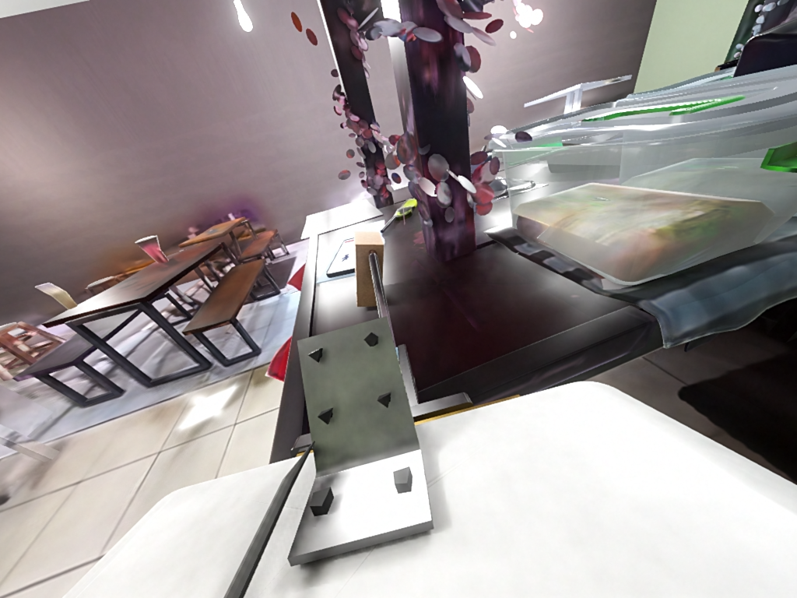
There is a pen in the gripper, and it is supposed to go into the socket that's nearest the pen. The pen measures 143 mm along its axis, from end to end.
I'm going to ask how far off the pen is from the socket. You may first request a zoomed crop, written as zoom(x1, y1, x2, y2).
zoom(320, 200, 420, 300)
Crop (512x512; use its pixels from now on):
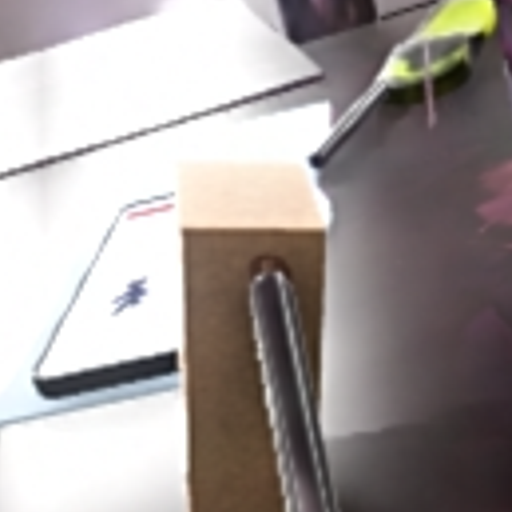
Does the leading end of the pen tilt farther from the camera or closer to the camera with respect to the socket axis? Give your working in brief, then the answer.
Leading end at x=269, y=284
50 mm back along its center line: x=307, y=482
If it were straight, that would be at x=295, y=392
The difference has a component of 102.7 px farther from the camera
At about 5.04 px/mm, that's 102.7 / 5.04 = 20.4 mm
Its back end leans asin(20.4 / 50) = 24° that way, so its leading end points closer to the camera
Final answer: Closer
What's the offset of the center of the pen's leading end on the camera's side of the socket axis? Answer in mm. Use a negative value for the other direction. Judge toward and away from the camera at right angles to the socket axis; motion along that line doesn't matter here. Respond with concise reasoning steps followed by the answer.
Leading end at x=269, y=284, socket at x=268, y=277
Gap along the axis ≈ 5.9 mm
Pushed straight in, it lands at x=267, y=274
Its miss has a component of 3.0 px closer to the camera
Scale that way ≈ 4.6 px/mm
Offset = 3.0 / 4.6 = 0.7 mm
Final answer: 0.7
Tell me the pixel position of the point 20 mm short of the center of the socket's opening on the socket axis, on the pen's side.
x=277, y=314
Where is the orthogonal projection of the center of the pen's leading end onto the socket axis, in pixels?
x=270, y=287
